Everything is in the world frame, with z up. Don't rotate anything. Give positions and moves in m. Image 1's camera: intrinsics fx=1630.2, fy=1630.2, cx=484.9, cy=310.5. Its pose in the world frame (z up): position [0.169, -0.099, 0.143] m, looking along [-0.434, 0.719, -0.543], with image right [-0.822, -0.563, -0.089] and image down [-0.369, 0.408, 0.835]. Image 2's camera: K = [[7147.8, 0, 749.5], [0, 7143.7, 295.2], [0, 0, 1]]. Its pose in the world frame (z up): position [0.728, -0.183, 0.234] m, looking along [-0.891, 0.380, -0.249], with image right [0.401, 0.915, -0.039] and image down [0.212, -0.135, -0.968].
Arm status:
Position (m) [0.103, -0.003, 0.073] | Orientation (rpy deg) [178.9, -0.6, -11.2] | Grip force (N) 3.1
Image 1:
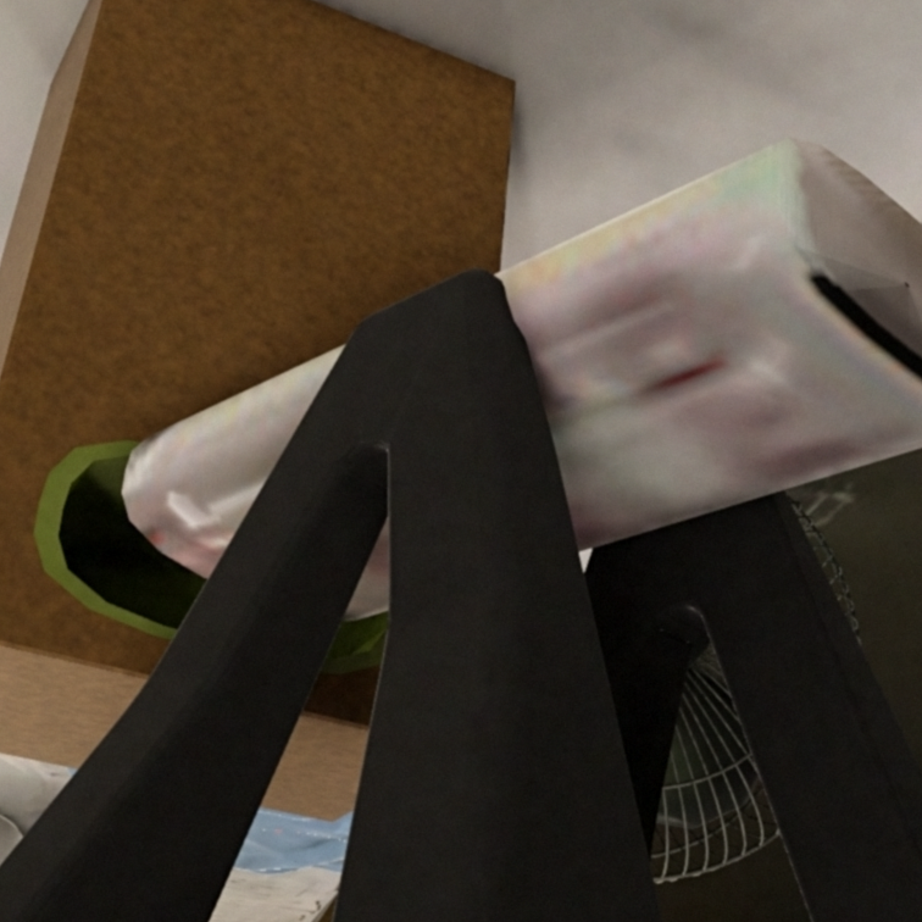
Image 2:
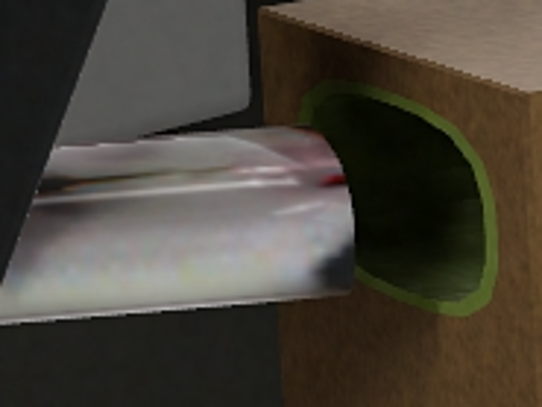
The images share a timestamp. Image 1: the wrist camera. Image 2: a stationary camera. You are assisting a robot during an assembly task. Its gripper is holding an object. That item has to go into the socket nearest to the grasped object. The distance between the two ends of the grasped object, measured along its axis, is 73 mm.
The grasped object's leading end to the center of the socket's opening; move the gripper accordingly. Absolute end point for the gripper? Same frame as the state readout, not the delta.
[0.102, 0.004, 0.073]
